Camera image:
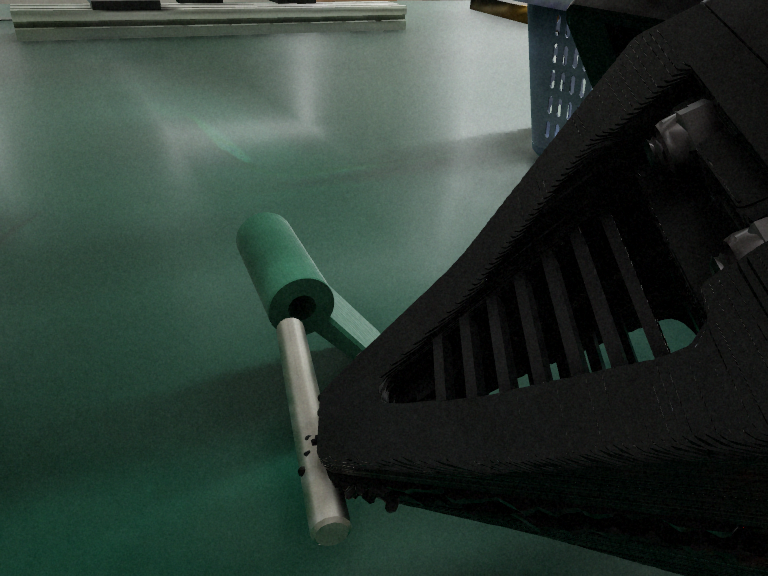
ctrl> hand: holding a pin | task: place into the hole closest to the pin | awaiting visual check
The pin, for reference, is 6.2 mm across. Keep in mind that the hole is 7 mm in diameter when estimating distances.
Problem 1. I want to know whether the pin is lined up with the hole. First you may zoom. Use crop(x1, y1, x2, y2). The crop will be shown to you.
crop(200, 240, 370, 410)
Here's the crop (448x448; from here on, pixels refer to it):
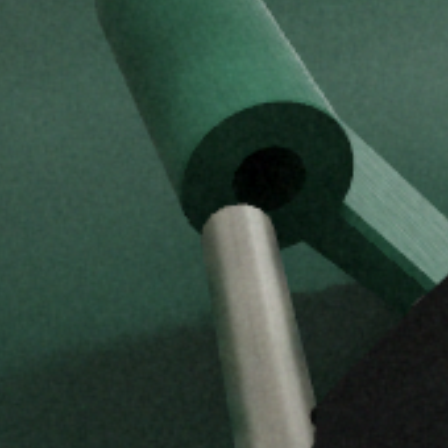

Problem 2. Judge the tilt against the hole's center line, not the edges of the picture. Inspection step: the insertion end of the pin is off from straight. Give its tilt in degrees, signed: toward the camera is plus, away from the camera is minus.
-4°

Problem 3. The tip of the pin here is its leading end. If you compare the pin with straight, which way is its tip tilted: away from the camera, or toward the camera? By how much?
Away from the camera, 4 degrees

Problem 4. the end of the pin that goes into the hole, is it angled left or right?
right

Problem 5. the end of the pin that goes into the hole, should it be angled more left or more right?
left

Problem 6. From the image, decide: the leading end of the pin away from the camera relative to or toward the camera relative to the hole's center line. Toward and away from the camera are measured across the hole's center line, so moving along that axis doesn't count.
toward

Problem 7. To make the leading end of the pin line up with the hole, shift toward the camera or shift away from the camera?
away

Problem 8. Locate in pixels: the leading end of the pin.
(237, 231)

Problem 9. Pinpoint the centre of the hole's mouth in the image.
(269, 179)

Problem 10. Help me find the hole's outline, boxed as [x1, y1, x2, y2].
[232, 146, 305, 211]

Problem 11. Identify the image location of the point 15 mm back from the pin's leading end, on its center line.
(258, 339)

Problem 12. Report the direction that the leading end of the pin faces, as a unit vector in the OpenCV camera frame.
[-0.24, -0.49, 0.84]

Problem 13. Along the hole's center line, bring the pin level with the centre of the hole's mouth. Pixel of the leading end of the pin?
(209, 175)

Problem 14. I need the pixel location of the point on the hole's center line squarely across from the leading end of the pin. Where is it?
(299, 235)
